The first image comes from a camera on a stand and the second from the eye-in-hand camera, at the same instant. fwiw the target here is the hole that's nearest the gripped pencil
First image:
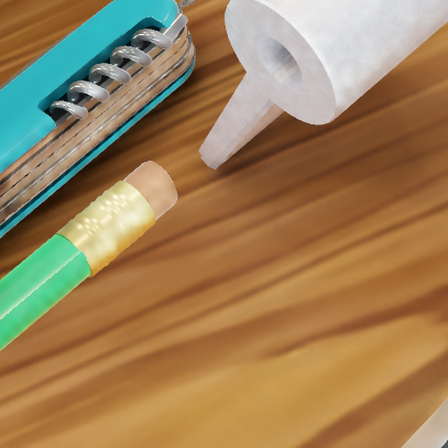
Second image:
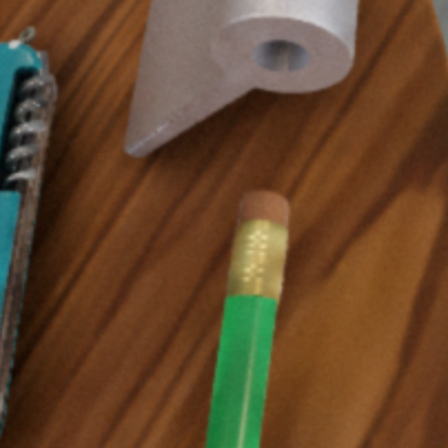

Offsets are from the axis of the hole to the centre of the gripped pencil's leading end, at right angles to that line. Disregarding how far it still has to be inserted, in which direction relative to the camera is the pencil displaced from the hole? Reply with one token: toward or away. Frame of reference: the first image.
away
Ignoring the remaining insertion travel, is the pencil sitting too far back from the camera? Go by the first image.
Yes.
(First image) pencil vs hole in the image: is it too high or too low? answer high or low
low
